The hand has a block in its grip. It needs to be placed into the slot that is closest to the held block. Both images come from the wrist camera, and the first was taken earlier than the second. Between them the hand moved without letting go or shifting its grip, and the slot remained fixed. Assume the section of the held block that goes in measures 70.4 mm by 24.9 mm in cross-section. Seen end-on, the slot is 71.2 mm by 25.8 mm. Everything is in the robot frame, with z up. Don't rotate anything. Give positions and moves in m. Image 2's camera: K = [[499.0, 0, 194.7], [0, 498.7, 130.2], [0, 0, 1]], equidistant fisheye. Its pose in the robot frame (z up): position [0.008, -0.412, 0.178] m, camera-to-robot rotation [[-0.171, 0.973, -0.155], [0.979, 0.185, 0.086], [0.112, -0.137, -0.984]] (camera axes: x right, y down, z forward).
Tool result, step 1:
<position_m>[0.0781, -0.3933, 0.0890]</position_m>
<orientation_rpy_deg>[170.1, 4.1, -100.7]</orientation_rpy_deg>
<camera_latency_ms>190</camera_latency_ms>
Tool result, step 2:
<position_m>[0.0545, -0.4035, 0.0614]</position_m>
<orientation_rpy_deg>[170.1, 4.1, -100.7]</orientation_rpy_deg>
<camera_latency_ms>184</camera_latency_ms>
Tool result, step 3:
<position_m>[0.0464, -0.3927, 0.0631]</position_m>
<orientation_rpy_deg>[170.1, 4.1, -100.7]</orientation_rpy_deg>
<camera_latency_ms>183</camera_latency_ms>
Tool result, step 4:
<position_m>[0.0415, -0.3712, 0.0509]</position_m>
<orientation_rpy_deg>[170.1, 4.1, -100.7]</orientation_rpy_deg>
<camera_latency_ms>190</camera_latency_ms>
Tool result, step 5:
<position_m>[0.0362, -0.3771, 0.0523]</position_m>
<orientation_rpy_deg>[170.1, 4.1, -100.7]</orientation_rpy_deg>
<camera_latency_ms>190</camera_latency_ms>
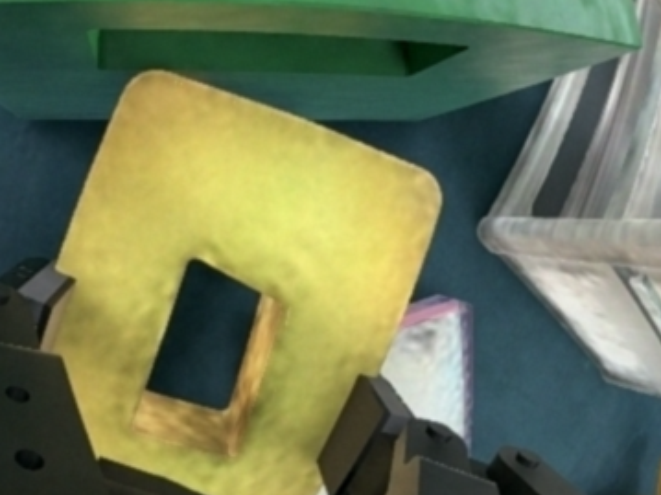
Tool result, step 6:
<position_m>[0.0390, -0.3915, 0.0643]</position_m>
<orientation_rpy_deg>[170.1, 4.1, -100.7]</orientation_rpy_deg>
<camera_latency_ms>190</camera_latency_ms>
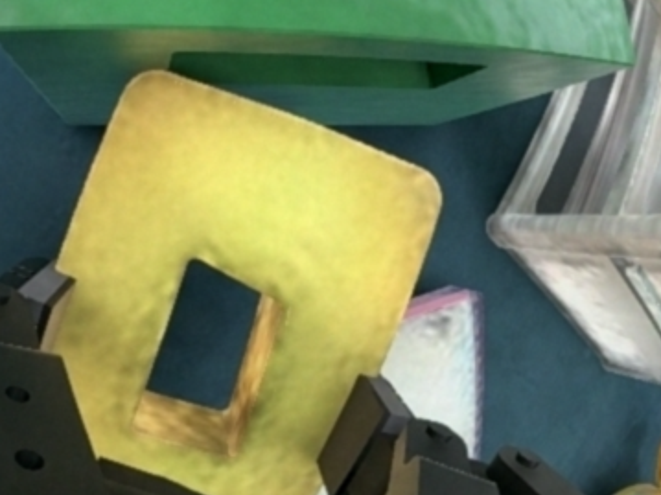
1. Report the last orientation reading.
[170.1, 4.1, -100.7]
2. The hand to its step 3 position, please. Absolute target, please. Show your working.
Now at [0.0390, -0.3915, 0.0643]
Move by [0.0074, -0.0012, -0.0012]
x: 0.0390 + 0.0074 = 0.0464
y: -0.3915 - 0.0012 = -0.3927
z: 0.0643 - 0.0012 = 0.0631
Answer: [0.0464, -0.3927, 0.0631]
